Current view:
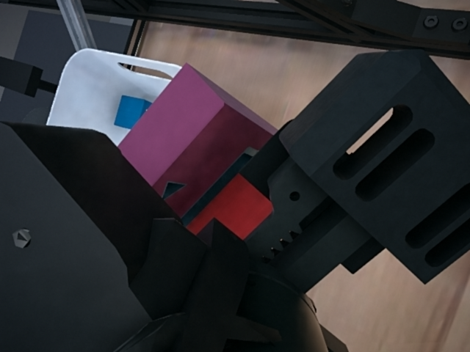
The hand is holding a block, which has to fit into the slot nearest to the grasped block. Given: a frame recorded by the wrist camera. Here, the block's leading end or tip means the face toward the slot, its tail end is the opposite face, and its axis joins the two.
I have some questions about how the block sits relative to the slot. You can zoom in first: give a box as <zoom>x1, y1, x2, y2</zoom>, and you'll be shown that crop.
<zoom>130, 130, 280, 280</zoom>
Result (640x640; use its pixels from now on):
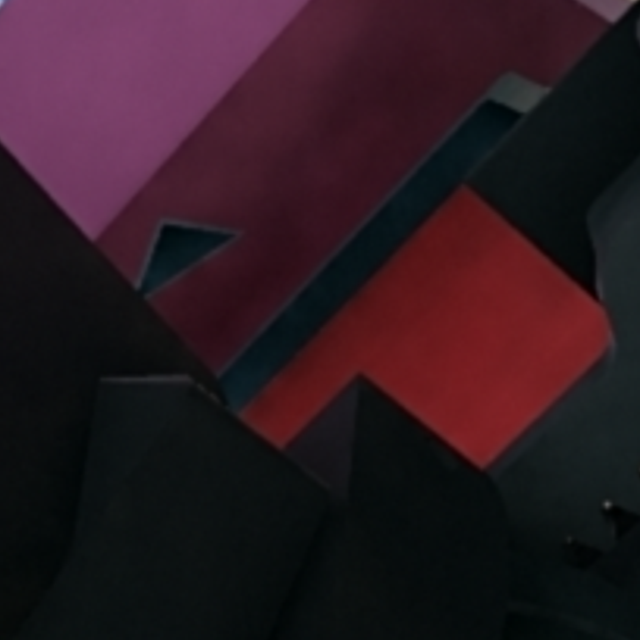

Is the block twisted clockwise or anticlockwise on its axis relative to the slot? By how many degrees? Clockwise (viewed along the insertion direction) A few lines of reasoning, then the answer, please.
Across its leading end, its midline runs from (230, 447) to (526, 145)
Matched to the slot, that would run from (232, 447) to (525, 144)
So it's rolled about 1° clockwise
Answer: clockwise, 1°

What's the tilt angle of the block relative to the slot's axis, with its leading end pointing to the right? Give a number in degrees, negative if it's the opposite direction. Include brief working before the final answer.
Leading end at (373, 301)
20 mm back along its center line: (463, 412)
If it were straight, that would be at (461, 412)
The difference has a component of 1.4 px to the right
At about 7.61 px/mm, that's 1.4 / 7.61 = 0.2 mm
Its tail end leans asin(0.2 / 20) = 1° that way, so its leading end points to the left
Answer: -1

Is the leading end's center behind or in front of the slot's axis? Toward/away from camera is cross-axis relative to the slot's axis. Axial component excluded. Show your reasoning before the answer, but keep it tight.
Leading end at (373, 301), slot at (350, 276)
Gap along the axis ≈ 0.3 mm
Pushed straight in, it lands at (371, 299)
Its miss has a component of 31.8 px away from the viewer
Scale that way ≈ 2.76 px/mm
Offset = 31.8 / 2.76 = 11.5 mm
Answer: behind
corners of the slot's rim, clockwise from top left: (486, 97), (536, 118), (233, 430), (165, 434)
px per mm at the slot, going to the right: 7.7
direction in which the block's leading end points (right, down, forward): [-0.61, -0.70, 0.37]
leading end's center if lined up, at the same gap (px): (351, 278)
